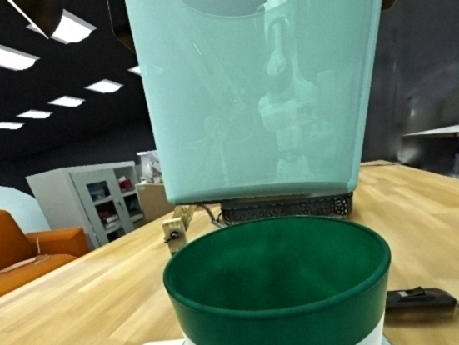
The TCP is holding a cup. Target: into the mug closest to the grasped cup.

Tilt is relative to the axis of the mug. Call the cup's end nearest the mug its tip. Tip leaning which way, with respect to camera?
Toward the camera.
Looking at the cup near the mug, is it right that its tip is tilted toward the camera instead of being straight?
Yes
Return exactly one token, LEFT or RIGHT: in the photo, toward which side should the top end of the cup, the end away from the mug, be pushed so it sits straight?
LEFT
